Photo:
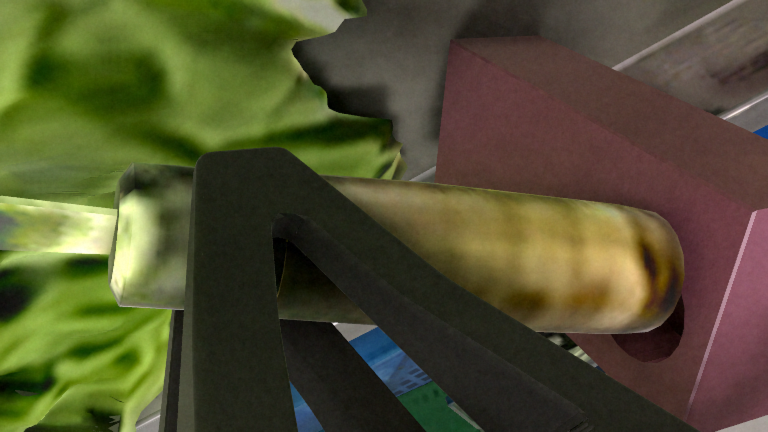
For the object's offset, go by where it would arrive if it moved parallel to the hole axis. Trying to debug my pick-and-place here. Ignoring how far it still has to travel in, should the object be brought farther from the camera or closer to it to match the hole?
Farther
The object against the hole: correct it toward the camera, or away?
away
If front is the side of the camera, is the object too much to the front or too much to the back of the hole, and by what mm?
Too much to the front, 10 mm.
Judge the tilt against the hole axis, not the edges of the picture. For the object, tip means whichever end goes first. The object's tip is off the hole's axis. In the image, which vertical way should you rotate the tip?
Up
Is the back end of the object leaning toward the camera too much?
Yes
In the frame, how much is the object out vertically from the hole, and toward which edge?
6 mm, toward the top edge
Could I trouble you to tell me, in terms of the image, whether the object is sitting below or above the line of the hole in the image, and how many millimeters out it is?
Above, 6 mm
